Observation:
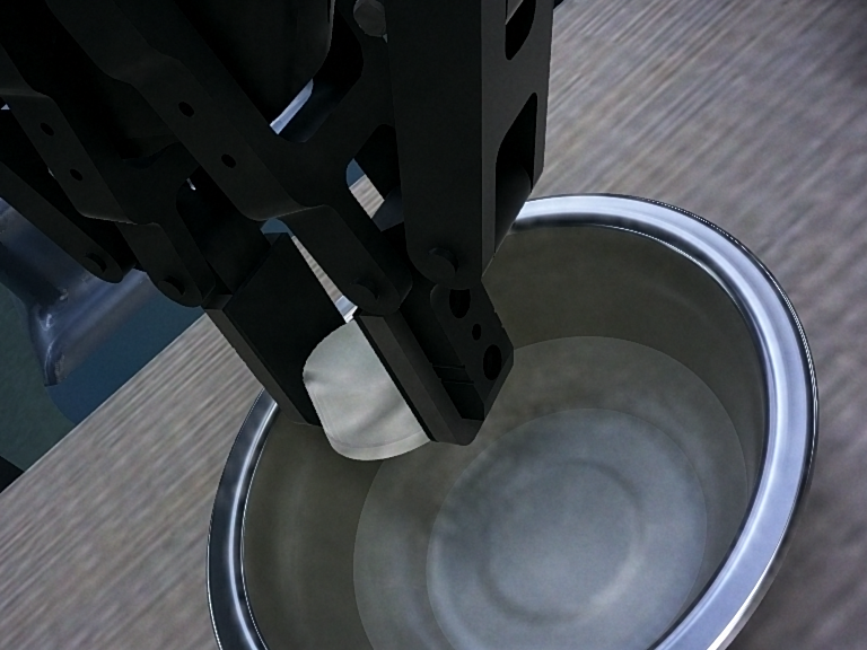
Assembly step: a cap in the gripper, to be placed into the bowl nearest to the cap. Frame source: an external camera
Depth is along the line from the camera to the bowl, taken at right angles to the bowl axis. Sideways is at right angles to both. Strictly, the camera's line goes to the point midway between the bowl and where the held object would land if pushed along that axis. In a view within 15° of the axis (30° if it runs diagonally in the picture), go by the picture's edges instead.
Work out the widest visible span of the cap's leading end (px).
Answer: 148 px

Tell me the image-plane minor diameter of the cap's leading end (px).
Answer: 80 px

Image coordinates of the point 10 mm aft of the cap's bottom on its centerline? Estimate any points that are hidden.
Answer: (380, 371)

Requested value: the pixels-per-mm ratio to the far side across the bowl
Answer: 3.6

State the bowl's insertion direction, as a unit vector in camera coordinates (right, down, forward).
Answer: [0.48, 0.59, 0.65]

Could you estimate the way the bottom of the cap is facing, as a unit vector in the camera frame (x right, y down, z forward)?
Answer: [0.32, 0.82, 0.48]

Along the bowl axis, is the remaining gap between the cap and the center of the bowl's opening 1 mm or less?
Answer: No

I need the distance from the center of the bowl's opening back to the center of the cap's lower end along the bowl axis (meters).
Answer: 0.0104 m

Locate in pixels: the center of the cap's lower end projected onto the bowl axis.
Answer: (446, 409)

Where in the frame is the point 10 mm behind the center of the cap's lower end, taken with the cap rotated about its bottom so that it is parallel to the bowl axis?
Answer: (372, 383)

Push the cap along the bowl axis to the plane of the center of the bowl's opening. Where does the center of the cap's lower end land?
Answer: (421, 435)

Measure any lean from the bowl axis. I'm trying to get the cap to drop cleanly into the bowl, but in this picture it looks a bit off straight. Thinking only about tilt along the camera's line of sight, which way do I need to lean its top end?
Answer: Toward the camera

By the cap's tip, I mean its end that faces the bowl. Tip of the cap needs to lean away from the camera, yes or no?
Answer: Yes

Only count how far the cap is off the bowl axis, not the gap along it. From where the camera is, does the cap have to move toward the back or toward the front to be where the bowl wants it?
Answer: front

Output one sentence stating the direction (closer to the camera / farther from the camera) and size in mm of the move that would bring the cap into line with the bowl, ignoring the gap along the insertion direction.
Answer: Move it 9.6 mm closer to the camera.

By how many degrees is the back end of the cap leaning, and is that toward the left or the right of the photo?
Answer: 16°, toward the right.
